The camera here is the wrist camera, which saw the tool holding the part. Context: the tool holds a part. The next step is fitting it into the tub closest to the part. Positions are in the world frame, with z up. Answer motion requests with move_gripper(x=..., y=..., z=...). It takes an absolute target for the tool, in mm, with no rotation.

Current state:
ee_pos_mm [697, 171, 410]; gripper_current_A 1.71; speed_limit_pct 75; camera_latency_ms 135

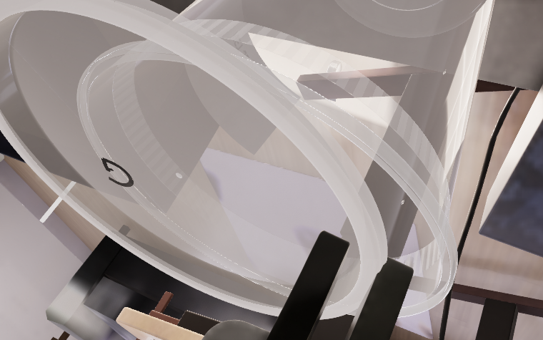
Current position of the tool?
[697, 171, 410]
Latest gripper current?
1.71 A
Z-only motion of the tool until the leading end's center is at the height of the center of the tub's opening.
move_gripper(x=697, y=171, z=404)
